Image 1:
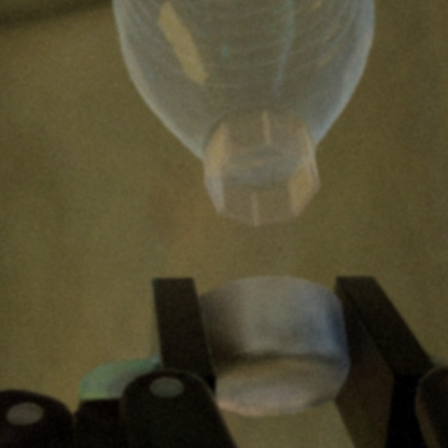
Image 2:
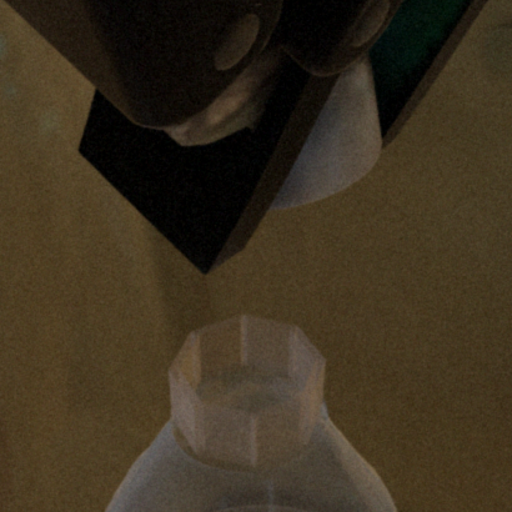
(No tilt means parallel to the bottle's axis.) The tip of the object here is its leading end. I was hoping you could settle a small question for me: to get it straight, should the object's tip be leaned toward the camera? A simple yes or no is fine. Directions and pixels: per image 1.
No
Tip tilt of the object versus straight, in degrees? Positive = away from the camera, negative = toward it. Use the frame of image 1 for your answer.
-13°
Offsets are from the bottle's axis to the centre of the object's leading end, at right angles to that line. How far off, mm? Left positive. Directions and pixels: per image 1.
2.2 mm
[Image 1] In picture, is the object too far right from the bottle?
No
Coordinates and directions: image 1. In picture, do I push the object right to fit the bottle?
Yes
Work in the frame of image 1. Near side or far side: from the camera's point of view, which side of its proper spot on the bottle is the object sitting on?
Near side
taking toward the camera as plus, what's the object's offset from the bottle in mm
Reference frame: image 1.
+2.3 mm
